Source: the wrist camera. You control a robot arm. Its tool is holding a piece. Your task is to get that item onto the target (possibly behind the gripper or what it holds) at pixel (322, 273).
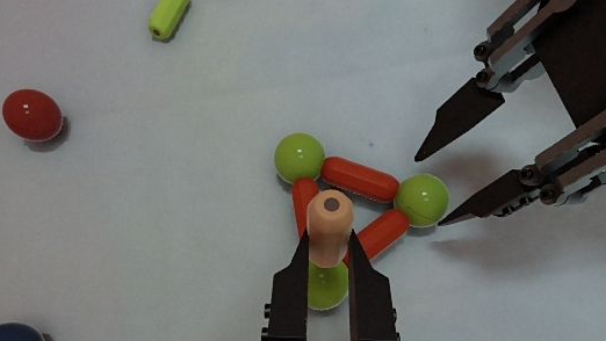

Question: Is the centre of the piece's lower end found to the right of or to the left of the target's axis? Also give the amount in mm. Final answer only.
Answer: Right, 0.3 mm
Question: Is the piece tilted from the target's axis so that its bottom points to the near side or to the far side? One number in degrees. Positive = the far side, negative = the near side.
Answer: -3.6
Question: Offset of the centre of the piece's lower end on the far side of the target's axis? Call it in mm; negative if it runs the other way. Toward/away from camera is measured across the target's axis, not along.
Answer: -0.1
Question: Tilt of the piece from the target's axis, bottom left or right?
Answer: Right
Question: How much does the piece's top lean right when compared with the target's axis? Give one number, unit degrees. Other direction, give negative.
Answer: -2.2
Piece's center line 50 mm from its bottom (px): (327, 234)
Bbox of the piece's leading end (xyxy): [297, 248, 349, 298]
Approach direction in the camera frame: [-0.01, 0.34, 0.94]
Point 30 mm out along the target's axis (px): (326, 257)
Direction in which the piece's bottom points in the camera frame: [0.01, 0.40, 0.92]
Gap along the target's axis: 2.1 mm
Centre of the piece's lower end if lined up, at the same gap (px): (322, 272)
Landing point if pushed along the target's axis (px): (323, 273)
